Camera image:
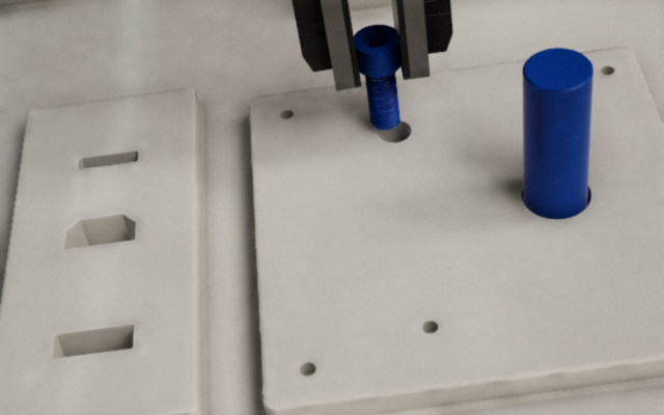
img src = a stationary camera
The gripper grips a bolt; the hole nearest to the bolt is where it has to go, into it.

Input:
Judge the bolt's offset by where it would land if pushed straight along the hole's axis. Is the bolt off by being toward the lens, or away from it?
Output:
Away from the lens, 2.7 mm.
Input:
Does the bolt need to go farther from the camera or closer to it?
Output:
Closer to the camera, by 2.7 mm.
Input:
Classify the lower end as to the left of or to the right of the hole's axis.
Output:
Left
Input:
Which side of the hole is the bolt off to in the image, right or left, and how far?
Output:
Left, 2.2 mm
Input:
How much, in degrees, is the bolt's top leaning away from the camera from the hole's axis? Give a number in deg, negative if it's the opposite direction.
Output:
+0.6
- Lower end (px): (385, 121)
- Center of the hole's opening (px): (394, 131)
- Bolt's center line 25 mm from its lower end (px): (377, 48)
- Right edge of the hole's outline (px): (410, 129)
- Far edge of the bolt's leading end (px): (384, 111)
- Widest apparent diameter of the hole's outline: 33 px
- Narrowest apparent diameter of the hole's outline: 21 px
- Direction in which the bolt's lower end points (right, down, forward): [0.11, 0.71, 0.70]
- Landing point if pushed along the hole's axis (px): (385, 125)
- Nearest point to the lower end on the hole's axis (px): (394, 126)
